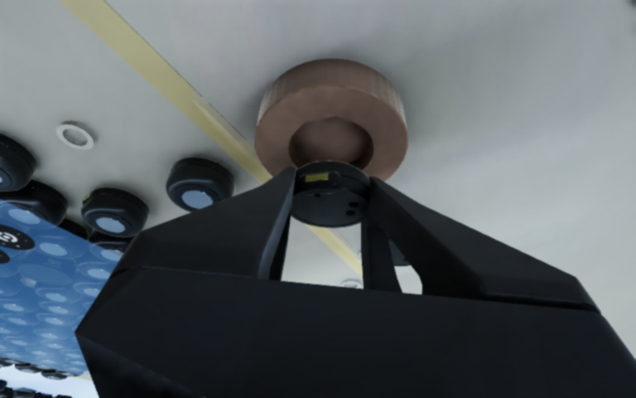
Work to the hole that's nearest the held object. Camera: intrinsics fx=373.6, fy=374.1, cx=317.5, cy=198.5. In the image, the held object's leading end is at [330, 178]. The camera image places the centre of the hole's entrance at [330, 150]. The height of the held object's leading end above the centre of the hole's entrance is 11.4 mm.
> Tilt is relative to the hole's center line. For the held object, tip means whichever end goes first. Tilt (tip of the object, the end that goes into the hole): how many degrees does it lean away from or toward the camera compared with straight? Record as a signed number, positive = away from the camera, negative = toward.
-9°

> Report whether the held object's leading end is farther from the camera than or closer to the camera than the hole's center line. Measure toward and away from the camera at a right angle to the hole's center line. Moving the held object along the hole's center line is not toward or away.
Farther

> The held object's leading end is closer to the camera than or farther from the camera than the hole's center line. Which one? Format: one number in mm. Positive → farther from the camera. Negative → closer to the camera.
2.3

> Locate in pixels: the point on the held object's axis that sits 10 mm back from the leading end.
[328, 203]

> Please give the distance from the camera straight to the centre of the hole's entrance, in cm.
13.8 cm

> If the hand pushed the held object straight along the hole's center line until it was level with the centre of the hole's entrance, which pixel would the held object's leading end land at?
[330, 155]

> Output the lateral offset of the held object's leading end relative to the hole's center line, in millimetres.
2.3 mm
